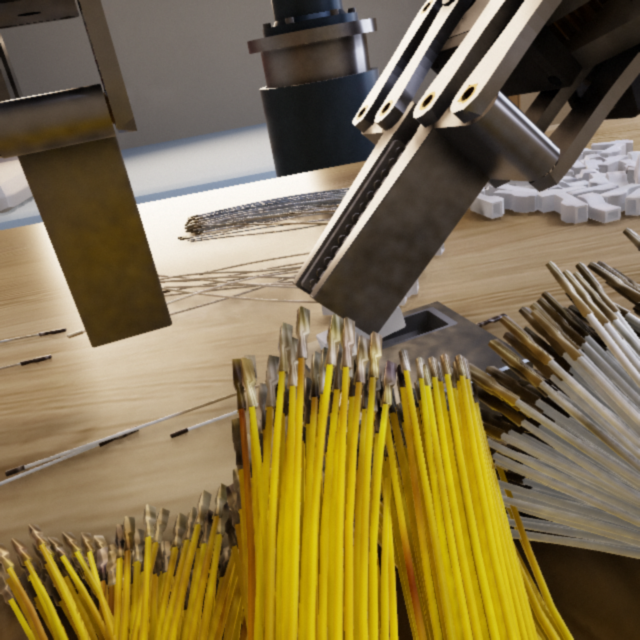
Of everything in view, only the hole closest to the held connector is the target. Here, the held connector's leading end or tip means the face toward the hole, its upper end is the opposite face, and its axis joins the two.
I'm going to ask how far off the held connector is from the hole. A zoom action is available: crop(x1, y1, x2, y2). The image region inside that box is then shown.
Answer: crop(180, 120, 480, 420)
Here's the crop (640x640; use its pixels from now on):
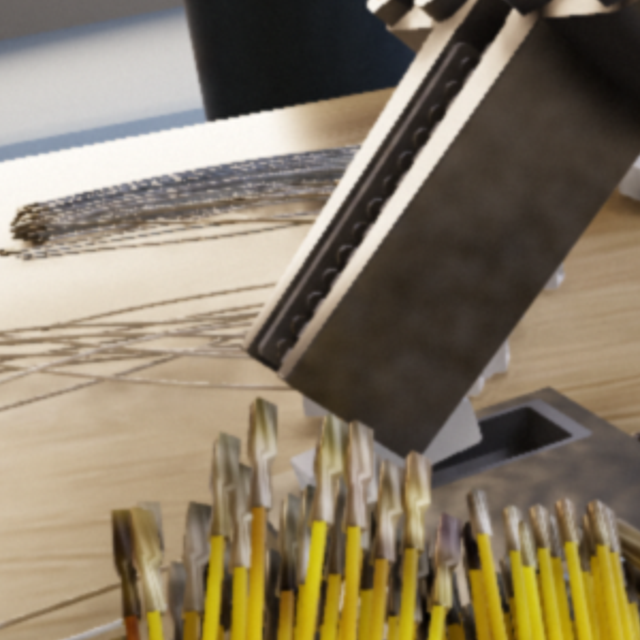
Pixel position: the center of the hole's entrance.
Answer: (464, 449)
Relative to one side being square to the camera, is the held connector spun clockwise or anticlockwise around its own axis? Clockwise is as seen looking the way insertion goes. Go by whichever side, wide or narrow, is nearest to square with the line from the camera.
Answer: anticlockwise
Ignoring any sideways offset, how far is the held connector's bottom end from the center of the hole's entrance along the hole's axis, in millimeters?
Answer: 2.6 mm
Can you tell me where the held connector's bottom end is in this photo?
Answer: (392, 469)
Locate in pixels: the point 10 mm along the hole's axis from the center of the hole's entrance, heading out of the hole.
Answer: (457, 391)
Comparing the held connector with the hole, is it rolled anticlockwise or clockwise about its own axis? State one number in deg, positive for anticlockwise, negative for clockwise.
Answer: -2
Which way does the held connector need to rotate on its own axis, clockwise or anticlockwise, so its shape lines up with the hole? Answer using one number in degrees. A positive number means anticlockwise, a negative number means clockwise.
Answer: 2
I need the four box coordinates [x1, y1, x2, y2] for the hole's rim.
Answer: [356, 405, 574, 497]
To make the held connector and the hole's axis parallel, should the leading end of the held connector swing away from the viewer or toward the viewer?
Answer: away
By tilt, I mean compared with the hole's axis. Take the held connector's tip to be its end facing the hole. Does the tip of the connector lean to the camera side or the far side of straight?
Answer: It leans to the camera side, by 3°.
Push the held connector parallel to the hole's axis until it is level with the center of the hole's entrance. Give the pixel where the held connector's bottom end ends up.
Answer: (394, 484)
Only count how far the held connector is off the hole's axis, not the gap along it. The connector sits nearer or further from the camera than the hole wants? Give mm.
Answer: Nearer, 8.5 mm.
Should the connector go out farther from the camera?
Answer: Yes
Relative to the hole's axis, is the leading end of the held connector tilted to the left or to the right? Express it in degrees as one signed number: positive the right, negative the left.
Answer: 10
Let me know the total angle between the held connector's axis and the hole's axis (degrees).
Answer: 10°
